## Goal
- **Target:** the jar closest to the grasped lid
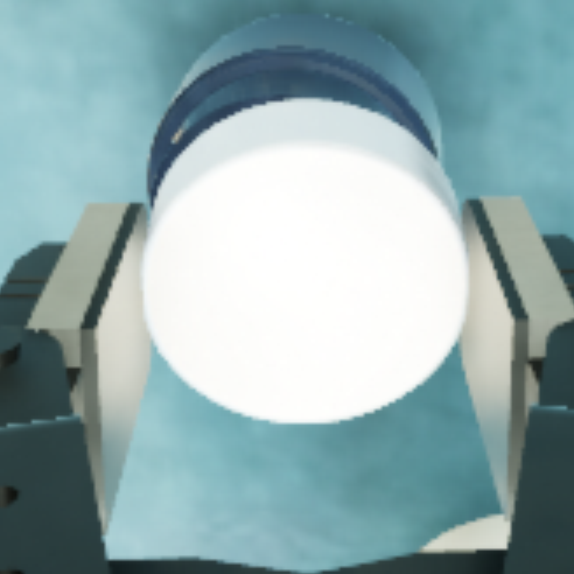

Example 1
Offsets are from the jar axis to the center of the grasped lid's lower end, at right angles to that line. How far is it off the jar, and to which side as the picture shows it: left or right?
3.2 mm to the right
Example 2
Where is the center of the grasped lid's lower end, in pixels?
x=306, y=239
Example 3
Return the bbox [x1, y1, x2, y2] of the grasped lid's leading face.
[150, 98, 461, 367]
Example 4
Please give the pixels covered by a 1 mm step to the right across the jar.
7.6
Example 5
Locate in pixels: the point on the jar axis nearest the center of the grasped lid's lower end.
x=281, y=236
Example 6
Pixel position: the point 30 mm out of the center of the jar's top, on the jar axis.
x=254, y=342
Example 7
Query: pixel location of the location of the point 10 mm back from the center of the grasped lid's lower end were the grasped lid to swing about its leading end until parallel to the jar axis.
x=298, y=275
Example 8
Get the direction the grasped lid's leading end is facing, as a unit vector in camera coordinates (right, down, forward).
[-0.05, -0.39, 0.92]
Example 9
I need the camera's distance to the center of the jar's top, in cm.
16.8 cm
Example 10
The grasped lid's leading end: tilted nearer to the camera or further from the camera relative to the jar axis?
Nearer
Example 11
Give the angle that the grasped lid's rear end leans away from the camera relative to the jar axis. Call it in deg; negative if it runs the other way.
4
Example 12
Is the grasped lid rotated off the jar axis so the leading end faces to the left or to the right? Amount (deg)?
6° left
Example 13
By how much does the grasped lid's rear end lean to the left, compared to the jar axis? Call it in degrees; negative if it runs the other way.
-6
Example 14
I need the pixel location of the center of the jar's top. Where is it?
x=284, y=224
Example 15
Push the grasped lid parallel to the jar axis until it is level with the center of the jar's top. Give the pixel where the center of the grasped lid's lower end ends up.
x=309, y=227
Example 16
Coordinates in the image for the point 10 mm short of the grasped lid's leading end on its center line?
x=306, y=282
